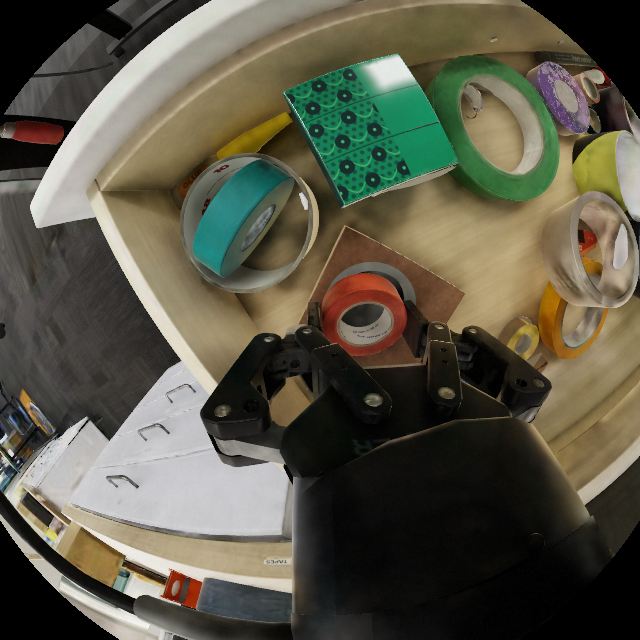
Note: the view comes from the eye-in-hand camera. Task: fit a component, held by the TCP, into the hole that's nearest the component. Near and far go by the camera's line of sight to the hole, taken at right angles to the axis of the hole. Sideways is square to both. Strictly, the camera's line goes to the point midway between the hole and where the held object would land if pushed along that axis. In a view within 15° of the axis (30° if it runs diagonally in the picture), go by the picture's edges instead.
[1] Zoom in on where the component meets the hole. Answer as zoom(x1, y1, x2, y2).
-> zoom(260, 190, 460, 390)
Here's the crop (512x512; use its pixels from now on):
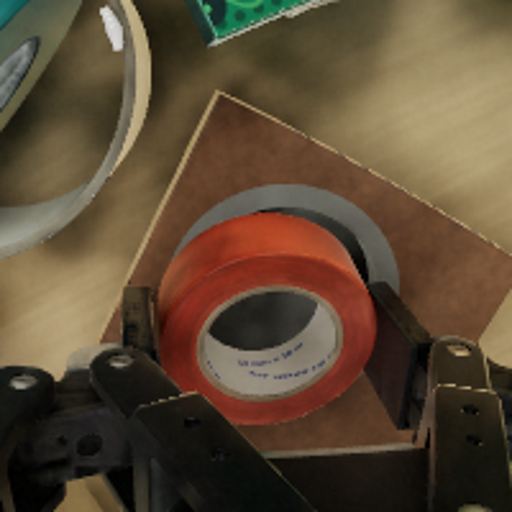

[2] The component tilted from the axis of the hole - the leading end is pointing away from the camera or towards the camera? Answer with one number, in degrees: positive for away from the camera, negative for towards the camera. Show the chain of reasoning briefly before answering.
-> Leading end at [259, 302]
10 mm back along its center line: [264, 325]
If it were straight, that would be at [263, 316]
The difference has a component of 9.0 px away from the camera
At about 3.67 px/mm, that's 9.0 / 3.67 = 2.5 mm
Its rear end leans asin(2.5 / 10) = 14° that way, so its leading end points towards the camera
Answer: -14

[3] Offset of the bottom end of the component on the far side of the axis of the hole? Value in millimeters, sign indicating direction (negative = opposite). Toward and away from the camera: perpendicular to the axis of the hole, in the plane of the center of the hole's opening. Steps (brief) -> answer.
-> Leading end at [259, 302], hole at [283, 303]
Gap along the axis ≈ 8.0 mm
Pushed straight in, it lands at [255, 291]
Its miss has a component of 20.2 px towards the camera
Scale that way ≈ 3.38 px/mm
Offset = 20.2 / 3.38 = 6.0 mm
Answer: -6.0

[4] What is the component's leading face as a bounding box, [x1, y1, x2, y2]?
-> [157, 212, 356, 378]

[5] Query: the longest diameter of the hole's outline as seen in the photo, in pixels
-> 196

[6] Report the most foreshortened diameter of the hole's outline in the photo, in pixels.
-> 180

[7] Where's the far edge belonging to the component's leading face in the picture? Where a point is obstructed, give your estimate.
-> [283, 373]

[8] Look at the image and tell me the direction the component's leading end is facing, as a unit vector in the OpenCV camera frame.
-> [-0.02, -0.61, 0.79]

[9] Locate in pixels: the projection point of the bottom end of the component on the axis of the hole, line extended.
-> [287, 314]
